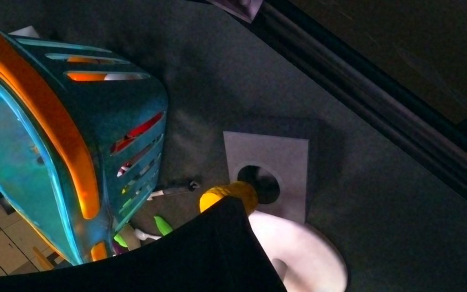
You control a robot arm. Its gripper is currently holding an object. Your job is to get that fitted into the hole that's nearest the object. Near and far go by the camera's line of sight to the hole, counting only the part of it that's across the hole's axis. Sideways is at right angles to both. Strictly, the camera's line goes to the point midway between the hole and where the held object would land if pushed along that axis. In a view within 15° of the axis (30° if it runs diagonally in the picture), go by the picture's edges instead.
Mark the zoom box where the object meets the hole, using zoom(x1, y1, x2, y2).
zoom(190, 130, 300, 240)
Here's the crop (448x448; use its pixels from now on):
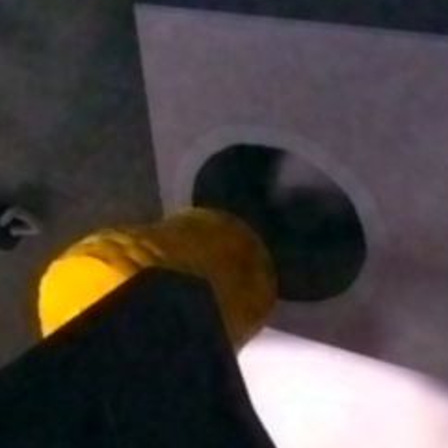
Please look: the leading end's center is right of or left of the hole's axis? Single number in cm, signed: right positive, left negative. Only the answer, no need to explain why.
-0.33
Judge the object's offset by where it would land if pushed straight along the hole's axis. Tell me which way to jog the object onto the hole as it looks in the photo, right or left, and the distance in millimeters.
Right, 3.3 millimeters
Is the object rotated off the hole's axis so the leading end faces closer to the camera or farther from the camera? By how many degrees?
0.9 deg farther
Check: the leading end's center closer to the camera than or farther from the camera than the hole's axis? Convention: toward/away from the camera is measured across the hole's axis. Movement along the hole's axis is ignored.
Farther
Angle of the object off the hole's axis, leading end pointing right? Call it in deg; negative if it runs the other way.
12.9
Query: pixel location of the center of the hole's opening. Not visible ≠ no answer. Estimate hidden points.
(274, 225)
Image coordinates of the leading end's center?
(227, 263)
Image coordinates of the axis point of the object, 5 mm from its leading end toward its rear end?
(212, 274)
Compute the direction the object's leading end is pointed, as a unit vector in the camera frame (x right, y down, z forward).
[0.64, -0.28, 0.71]
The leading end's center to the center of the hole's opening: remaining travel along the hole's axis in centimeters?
0.40 cm
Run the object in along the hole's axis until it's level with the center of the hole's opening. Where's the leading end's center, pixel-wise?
(235, 251)
